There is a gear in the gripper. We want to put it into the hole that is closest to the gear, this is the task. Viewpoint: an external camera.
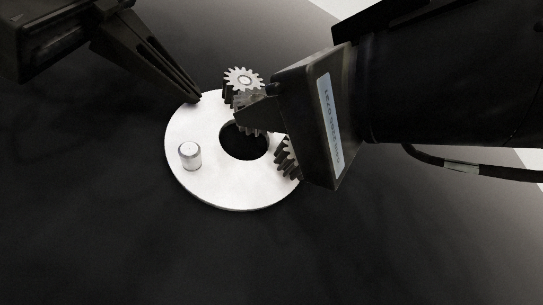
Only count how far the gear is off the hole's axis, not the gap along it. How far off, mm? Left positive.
-6.6 mm
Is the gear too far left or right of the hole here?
right
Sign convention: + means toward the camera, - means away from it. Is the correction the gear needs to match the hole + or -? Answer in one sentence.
The correction is +.
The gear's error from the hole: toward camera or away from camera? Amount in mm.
Away from camera, 13.3 mm.
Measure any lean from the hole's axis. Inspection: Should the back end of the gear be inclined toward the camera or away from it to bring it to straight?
The back end should be inclined 9° toward the camera.
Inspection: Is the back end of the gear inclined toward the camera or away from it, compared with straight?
The back end is inclined 9° away from the camera.
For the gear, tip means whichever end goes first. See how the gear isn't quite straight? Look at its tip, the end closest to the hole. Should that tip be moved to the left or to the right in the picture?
Left
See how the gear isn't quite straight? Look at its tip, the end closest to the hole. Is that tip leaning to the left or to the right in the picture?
Right
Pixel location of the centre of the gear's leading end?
[258, 122]
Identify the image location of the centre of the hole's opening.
[245, 137]
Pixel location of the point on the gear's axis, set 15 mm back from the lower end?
[257, 109]
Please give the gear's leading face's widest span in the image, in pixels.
43
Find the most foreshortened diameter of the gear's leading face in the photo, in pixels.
27
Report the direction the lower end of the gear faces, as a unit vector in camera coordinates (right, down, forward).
[-0.06, 0.67, 0.74]
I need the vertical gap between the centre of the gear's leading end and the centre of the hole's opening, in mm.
12.7
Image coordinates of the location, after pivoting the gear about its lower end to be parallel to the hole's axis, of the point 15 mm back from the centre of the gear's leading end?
[262, 112]
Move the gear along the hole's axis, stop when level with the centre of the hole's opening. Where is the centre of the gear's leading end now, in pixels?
[255, 130]
